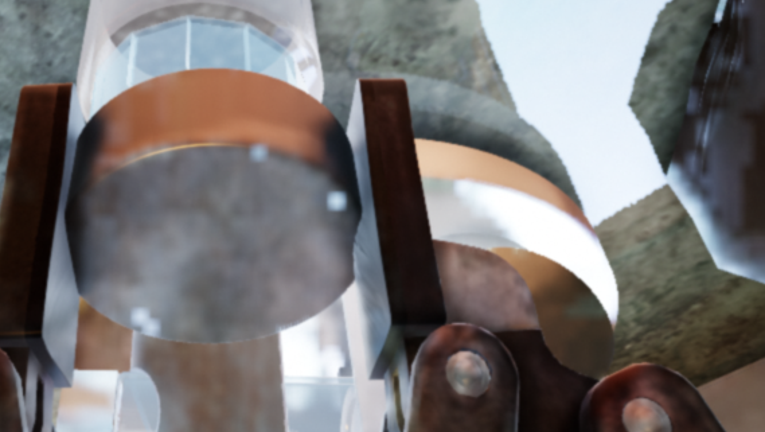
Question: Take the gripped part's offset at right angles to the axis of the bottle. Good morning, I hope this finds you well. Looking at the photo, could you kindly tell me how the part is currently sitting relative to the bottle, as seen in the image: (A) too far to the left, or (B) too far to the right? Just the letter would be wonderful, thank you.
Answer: B
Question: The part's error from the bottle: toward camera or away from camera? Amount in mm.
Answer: Toward camera, 2.4 mm.
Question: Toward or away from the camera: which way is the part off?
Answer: Toward the camera
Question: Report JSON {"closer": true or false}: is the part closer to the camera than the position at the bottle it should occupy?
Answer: {"closer": true}
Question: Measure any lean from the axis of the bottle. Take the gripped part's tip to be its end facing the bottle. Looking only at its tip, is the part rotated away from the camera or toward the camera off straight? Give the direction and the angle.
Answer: Away from the camera, 2°
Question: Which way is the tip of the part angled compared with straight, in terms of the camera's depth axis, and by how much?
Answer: Away from the camera, 2°
